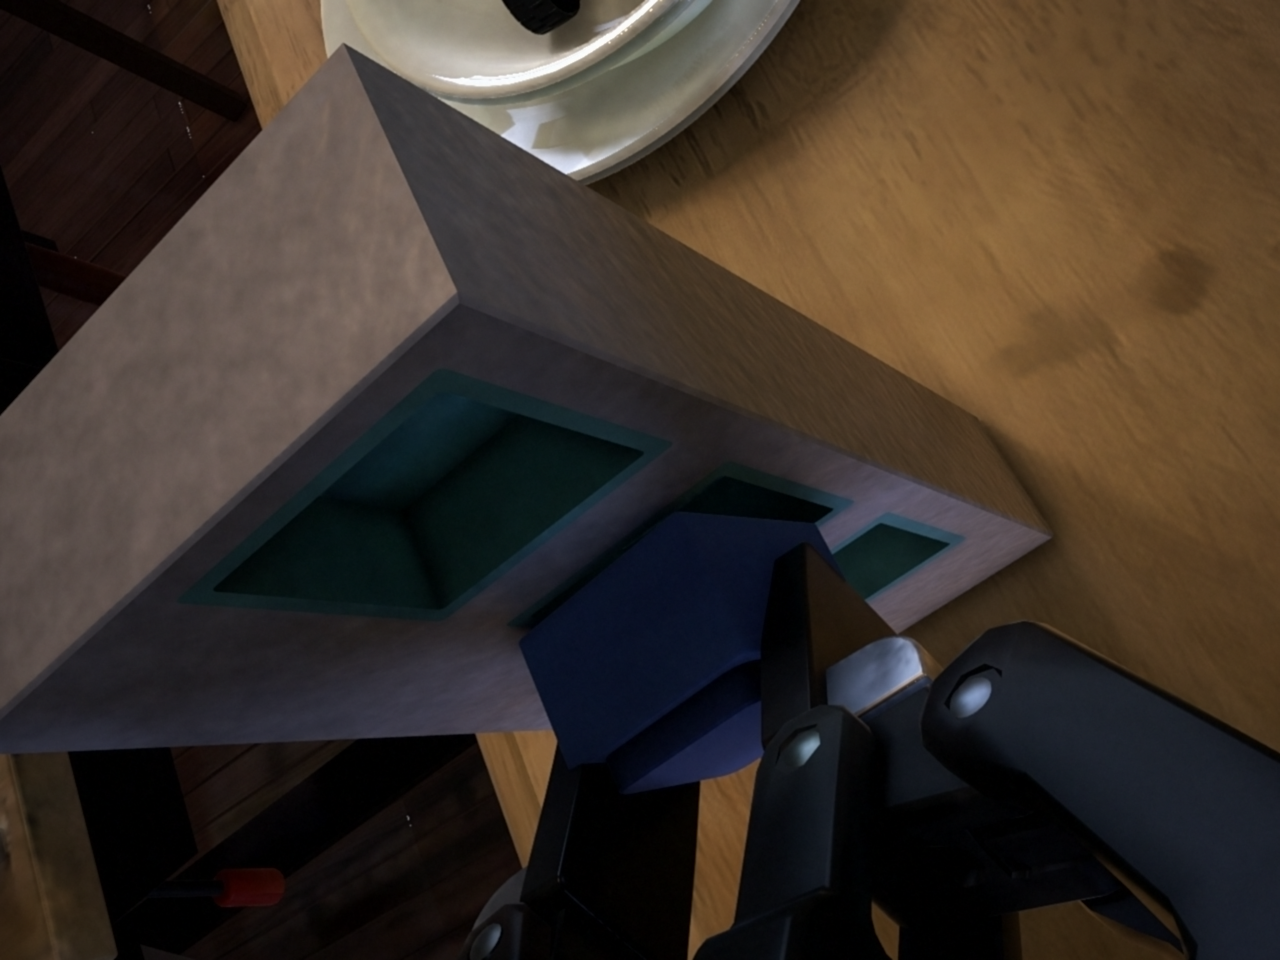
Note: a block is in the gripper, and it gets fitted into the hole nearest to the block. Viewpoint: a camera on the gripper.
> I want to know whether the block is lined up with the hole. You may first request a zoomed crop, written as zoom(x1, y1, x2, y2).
zoom(400, 340, 980, 920)
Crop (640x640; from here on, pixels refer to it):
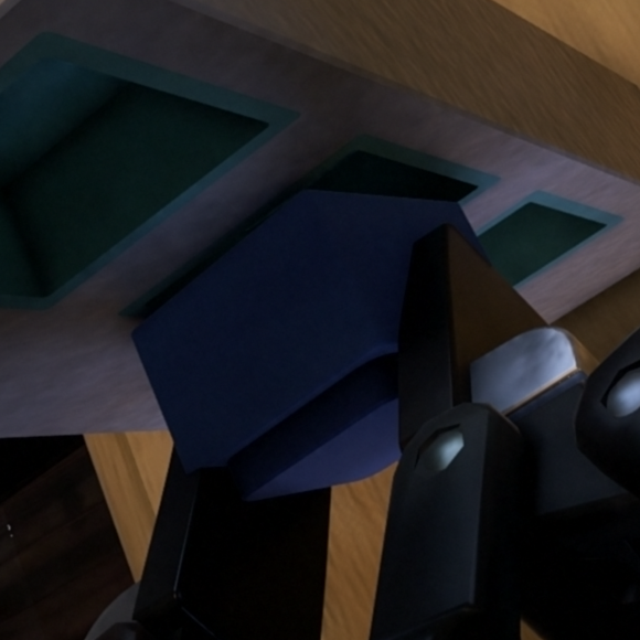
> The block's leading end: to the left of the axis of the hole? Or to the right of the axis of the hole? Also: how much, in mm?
Left, 4 mm
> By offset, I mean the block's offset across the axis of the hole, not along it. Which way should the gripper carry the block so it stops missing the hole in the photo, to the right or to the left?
It should carry it to the right.
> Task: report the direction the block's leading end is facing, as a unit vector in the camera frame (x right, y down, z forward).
[-0.39, -0.82, 0.41]
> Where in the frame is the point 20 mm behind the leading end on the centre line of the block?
(366, 412)
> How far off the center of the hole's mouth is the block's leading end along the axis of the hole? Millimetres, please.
1 mm
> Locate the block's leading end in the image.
(297, 265)
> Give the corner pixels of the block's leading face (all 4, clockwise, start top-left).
(126, 333), (303, 186), (459, 200), (292, 326)
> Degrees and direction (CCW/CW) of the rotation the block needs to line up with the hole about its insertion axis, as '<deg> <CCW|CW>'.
8 CW
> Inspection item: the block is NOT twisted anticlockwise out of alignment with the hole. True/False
False
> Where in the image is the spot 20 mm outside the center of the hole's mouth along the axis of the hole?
(391, 387)
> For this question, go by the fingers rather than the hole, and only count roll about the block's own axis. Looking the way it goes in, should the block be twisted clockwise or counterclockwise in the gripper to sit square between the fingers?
It should be twisted clockwise in the gripper.
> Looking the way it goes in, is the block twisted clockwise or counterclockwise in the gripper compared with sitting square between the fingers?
It's twisted counterclockwise in the gripper.
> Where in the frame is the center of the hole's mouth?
(318, 243)
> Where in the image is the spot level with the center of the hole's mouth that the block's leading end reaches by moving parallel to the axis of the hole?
(292, 255)
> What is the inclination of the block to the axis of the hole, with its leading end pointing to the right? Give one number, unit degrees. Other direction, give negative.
1
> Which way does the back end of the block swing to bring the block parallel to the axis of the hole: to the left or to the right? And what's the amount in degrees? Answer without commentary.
Right, 1°
